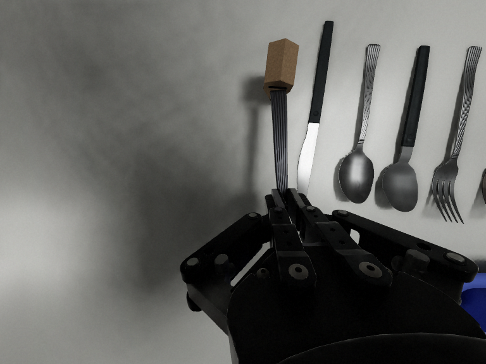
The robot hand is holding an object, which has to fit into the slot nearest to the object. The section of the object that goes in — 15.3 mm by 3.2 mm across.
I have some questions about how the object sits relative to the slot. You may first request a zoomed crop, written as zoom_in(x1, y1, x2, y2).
zoom_in(240, 70, 340, 170)
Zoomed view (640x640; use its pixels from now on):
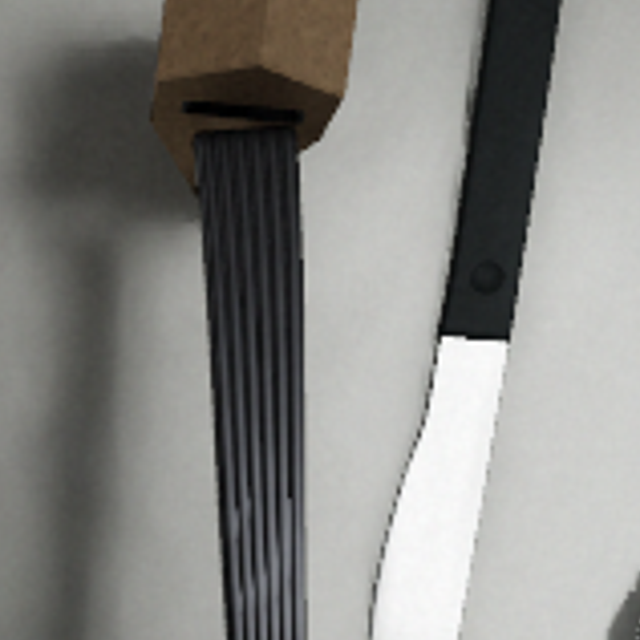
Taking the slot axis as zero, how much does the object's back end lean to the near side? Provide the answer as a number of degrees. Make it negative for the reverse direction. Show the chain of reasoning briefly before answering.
If it were straight, the object would be seen about 69° from end-on
It's seen about 60° from end-on
Its back end leans 69 - 60 = 9° to the near side, so its leading end points to the far side
=> +9
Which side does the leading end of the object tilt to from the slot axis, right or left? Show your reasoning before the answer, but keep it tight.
Leading end at (243, 128)
50 mm back along its center line: (258, 458)
If it were straight, that would be at (201, 467)
The difference has a component of 53.8 px right
At about 6.74 px/mm, that's 53.8 / 6.74 = 8.0 mm
Its back end leans asin(8.0 / 50) = 9° that way, so its leading end points left
=> left
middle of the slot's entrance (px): (242, 112)
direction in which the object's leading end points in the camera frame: [-0.03, -1.00, 0.06]
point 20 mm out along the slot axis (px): (225, 250)
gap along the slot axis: 2.4 mm
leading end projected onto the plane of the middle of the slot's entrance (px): (246, 111)
